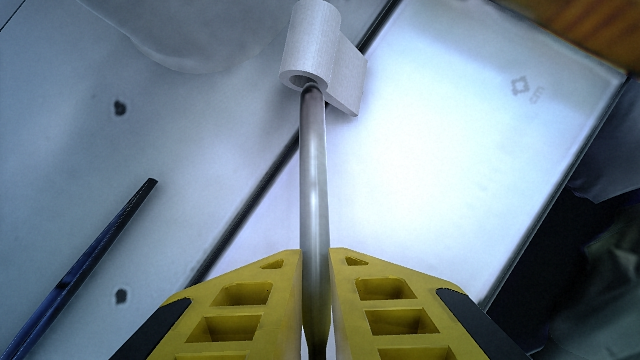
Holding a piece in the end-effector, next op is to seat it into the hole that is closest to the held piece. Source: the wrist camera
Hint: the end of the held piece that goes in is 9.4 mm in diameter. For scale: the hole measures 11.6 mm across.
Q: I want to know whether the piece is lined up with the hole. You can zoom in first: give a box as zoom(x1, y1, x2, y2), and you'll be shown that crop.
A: zoom(250, 50, 360, 160)
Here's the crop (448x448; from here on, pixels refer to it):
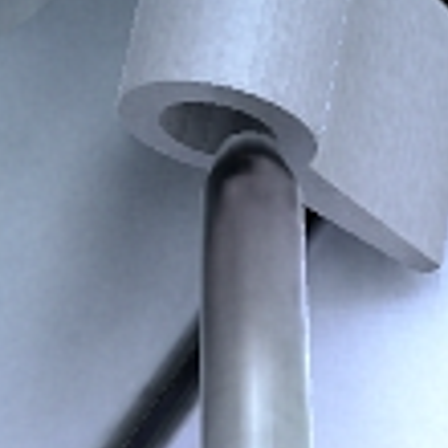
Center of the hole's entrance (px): x=218, y=131
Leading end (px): x=250, y=153
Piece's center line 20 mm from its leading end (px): x=254, y=329
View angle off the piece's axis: 49°
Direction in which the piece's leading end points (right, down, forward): [-0.03, -0.91, 0.42]
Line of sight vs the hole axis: 66°
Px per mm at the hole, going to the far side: 4.4
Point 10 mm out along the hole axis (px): x=198, y=230
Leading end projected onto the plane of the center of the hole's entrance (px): x=253, y=138

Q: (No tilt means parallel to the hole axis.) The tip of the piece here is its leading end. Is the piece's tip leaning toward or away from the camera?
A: It's leaning away from the camera.

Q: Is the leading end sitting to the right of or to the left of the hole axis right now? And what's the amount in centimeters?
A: 0.3 cm right

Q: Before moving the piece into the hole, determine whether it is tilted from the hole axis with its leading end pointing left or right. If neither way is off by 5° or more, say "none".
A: Left

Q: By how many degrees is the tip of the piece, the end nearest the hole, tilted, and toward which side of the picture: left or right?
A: 9° to the left
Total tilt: 21°
